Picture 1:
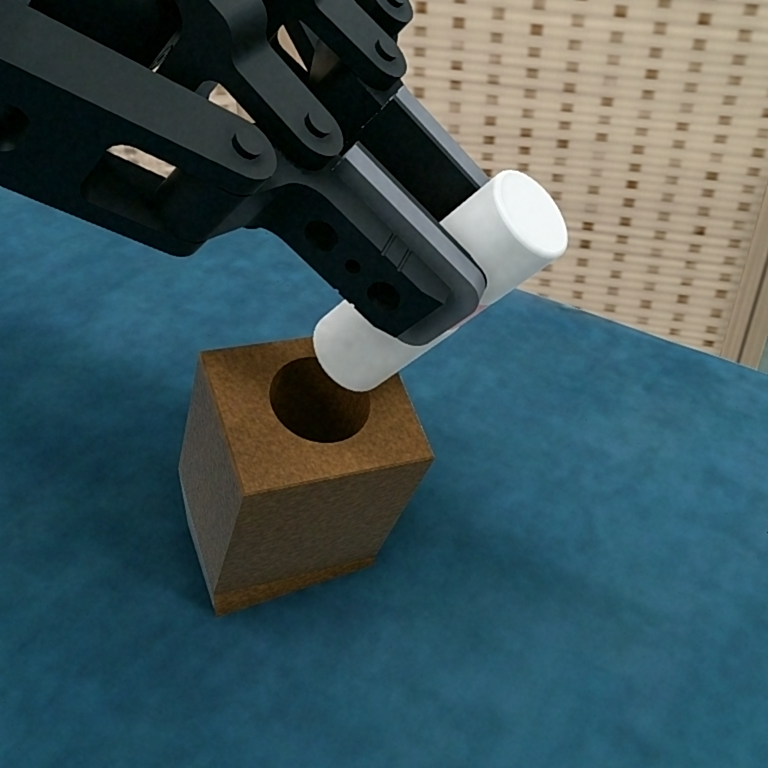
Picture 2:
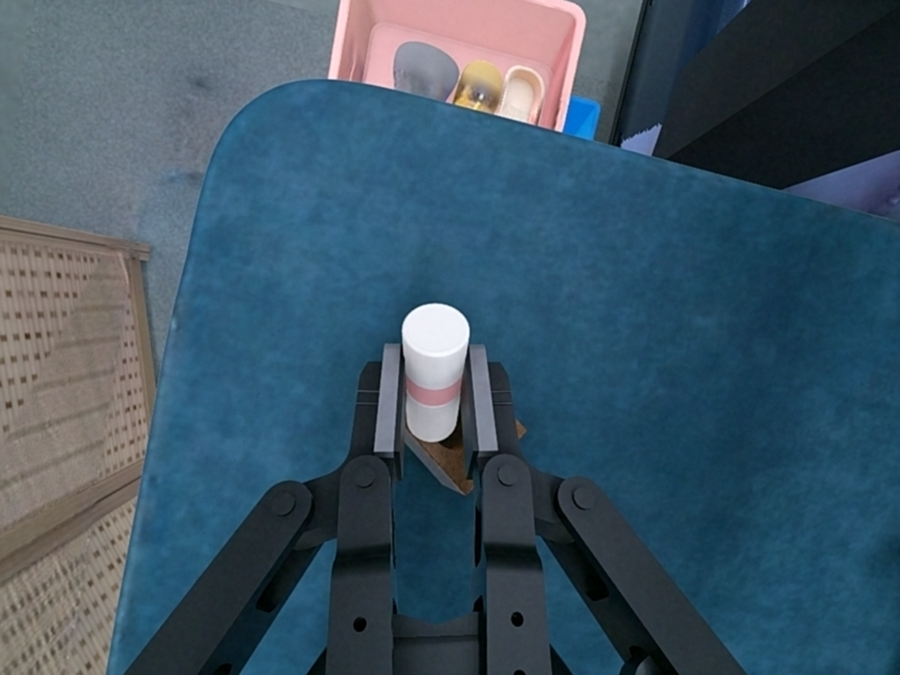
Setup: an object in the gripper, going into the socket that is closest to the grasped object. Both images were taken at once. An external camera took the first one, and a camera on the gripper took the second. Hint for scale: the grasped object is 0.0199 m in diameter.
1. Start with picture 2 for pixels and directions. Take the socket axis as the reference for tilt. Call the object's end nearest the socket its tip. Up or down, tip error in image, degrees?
Down 22°

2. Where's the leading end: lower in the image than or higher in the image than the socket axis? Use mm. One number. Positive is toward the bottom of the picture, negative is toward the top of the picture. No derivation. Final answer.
-0.4

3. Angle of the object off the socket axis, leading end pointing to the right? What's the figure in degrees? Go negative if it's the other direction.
7

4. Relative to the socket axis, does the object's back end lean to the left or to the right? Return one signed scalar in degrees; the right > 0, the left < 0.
-7
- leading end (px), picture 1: (346, 354)
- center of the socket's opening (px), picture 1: (320, 398)
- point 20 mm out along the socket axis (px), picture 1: (340, 346)
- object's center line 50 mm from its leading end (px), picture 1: (497, 239)
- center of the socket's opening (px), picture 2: (457, 421)
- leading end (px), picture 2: (431, 419)
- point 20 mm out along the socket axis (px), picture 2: (468, 418)
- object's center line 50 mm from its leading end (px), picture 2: (435, 347)
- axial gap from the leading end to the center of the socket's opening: 4.3 mm
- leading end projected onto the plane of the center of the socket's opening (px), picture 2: (430, 420)
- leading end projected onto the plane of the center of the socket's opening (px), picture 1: (342, 364)

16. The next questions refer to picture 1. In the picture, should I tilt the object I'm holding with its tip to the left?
No

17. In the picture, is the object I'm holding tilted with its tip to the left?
Yes
